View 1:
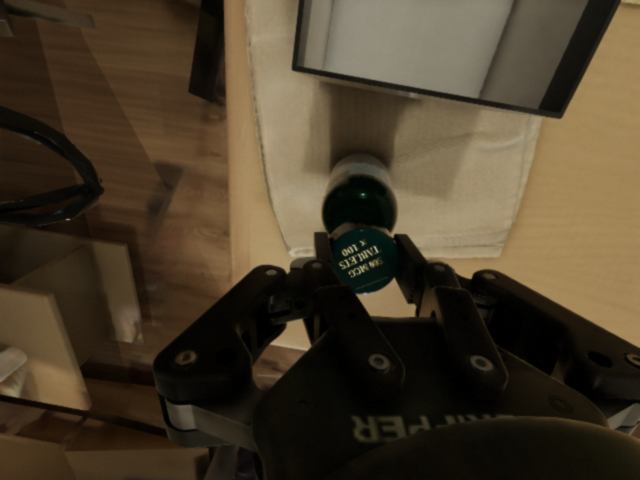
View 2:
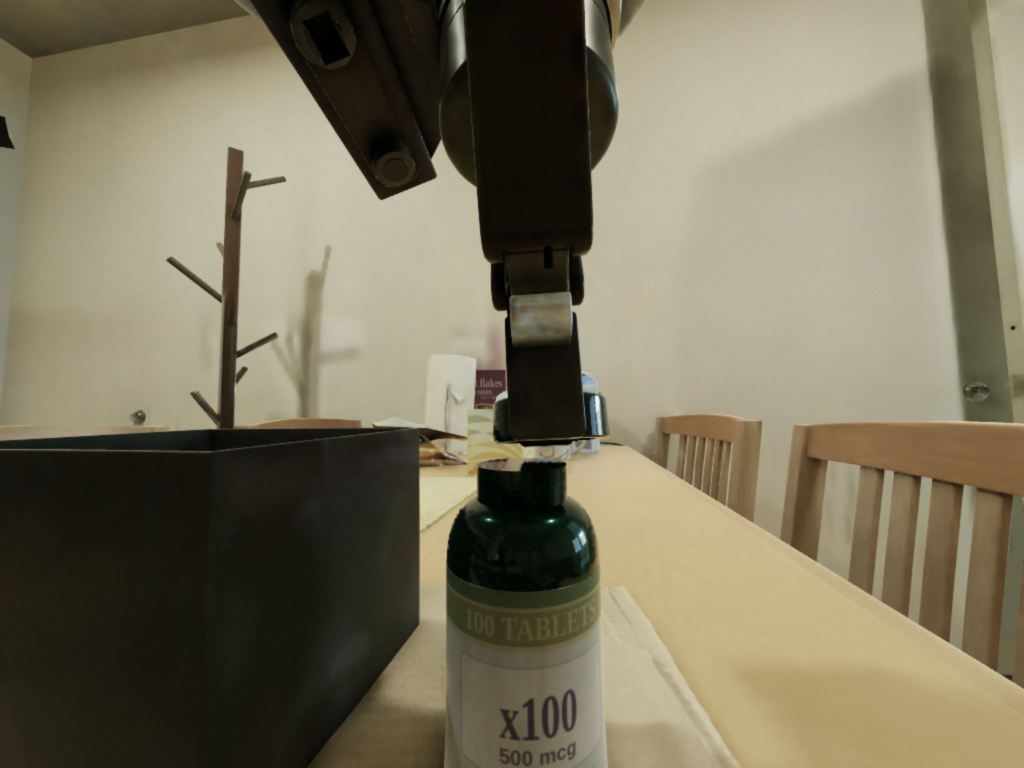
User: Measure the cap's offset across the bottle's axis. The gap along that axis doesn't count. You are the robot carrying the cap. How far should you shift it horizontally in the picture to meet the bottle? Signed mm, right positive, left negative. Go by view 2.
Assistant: -10 mm

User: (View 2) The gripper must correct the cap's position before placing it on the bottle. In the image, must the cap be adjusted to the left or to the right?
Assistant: To the left

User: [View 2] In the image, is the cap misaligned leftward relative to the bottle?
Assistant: No

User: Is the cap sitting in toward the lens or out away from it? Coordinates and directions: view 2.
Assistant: out

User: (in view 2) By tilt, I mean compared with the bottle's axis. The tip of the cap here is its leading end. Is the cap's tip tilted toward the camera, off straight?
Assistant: Yes.

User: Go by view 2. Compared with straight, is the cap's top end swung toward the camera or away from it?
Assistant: The top end is swung away from the camera.

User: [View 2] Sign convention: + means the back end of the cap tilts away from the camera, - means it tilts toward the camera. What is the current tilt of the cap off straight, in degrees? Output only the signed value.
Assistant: +7

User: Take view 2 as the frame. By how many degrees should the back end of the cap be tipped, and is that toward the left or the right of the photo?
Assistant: 2°, toward the right.
